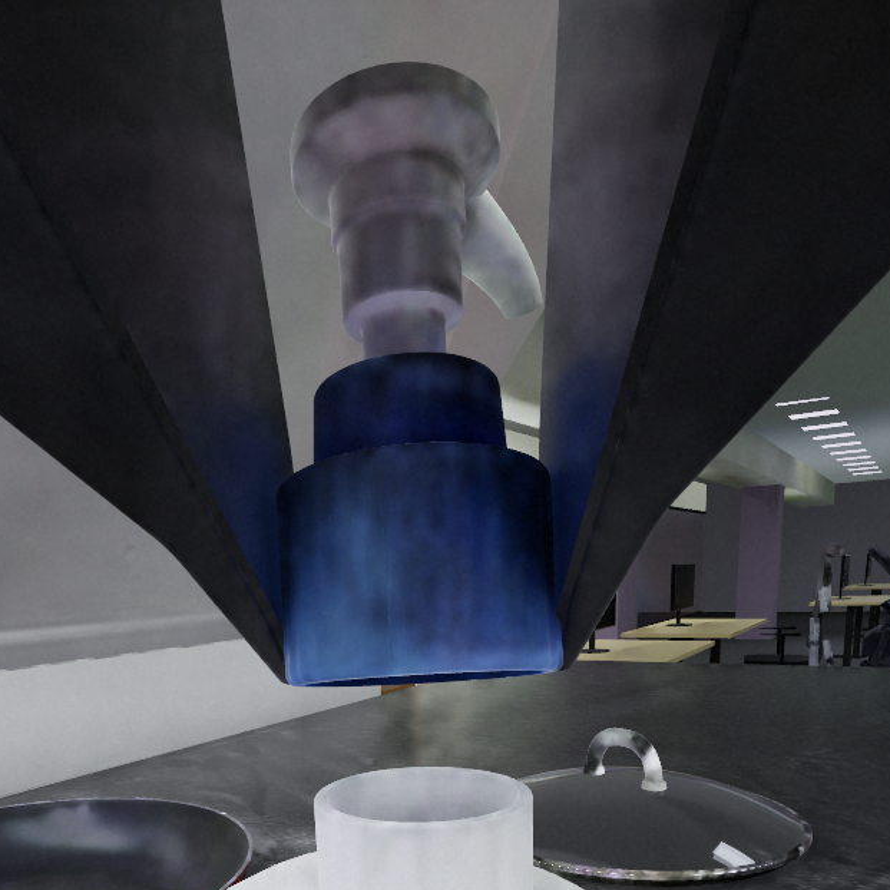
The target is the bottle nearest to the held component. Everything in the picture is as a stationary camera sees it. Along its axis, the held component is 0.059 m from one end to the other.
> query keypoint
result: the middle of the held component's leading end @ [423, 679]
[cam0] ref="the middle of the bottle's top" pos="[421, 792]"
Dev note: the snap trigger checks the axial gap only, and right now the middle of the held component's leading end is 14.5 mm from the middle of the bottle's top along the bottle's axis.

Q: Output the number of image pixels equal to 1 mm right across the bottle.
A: 8.2

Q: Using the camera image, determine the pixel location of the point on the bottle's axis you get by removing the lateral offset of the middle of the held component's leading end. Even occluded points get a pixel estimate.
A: [418, 673]

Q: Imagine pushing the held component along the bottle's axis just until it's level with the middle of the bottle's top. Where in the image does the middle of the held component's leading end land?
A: [427, 804]

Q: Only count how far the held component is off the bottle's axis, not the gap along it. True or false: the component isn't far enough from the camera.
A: True

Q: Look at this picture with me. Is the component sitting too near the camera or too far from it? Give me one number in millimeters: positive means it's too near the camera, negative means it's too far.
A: +5 mm

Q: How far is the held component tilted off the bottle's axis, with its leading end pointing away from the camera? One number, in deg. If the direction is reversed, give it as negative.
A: -10

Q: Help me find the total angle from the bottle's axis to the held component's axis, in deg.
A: 10°
